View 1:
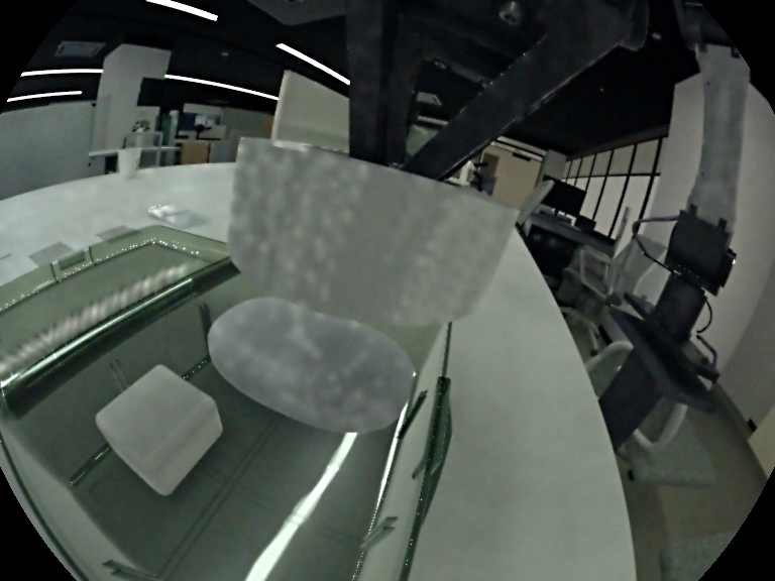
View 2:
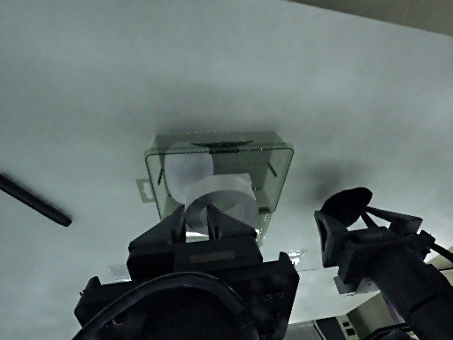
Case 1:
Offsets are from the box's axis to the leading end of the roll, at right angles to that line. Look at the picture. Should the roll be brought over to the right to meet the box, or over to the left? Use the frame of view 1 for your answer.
left

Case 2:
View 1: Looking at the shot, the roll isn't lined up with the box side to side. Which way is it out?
Right

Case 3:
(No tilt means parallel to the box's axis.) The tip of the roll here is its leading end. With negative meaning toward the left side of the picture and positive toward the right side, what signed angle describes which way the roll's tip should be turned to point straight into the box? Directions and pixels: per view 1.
+3°

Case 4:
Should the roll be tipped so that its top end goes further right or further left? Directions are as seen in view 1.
left
